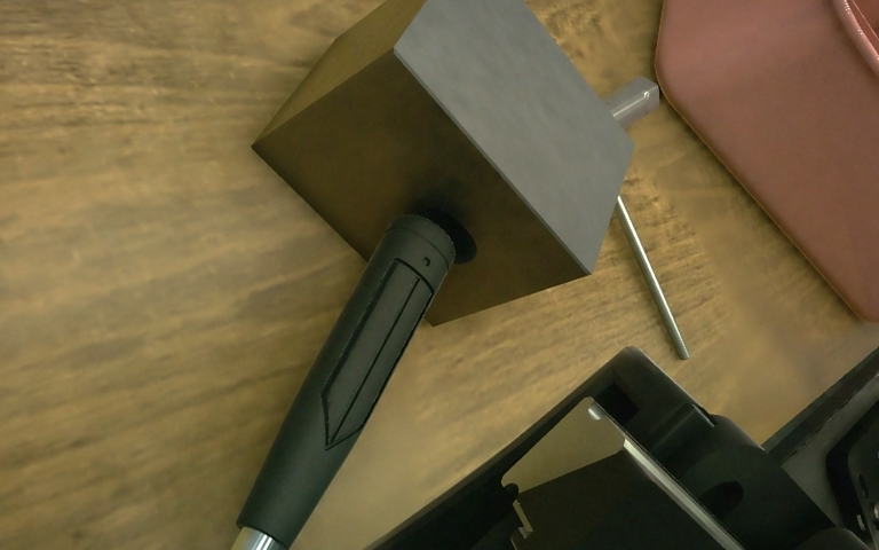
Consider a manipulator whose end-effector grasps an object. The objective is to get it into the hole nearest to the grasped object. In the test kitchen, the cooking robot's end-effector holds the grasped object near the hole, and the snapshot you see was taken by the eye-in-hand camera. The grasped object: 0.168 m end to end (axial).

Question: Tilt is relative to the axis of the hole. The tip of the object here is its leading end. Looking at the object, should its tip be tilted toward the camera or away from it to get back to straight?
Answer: away

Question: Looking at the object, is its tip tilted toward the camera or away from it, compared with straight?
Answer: toward

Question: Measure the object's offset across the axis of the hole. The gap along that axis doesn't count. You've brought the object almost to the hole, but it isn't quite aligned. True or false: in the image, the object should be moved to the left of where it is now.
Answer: False

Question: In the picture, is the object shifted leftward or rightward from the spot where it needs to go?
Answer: It's shifted leftward.
